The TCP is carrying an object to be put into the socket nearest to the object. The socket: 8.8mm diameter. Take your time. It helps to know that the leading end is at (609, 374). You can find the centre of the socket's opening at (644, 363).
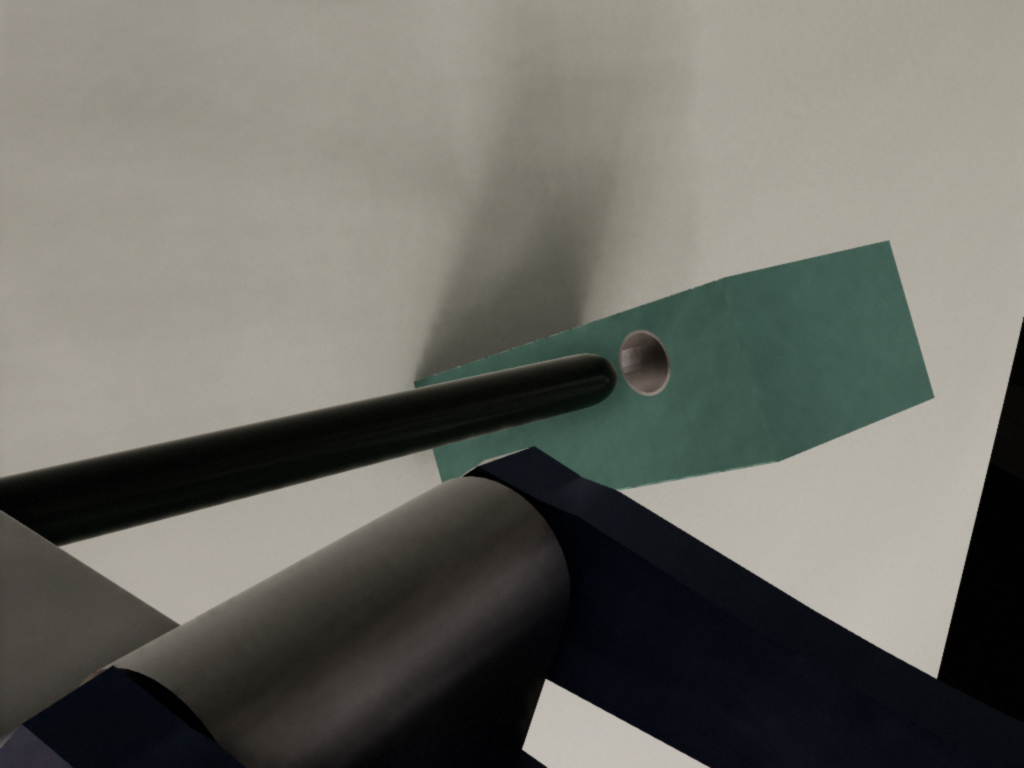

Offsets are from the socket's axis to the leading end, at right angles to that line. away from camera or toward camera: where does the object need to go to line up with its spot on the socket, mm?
toward camera, 2.1 mm

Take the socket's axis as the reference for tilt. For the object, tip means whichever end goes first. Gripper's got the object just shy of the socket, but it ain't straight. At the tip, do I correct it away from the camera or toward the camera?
Toward

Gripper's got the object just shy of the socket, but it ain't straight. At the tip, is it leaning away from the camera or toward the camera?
Away

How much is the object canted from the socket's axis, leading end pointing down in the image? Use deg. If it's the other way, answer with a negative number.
2

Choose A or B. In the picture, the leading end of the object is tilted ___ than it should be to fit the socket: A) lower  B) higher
A
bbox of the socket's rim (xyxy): [621, 333, 667, 392]
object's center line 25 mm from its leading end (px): (493, 401)
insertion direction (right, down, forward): [0.72, -0.20, 0.66]
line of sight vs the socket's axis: 42 degrees
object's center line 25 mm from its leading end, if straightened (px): (480, 411)
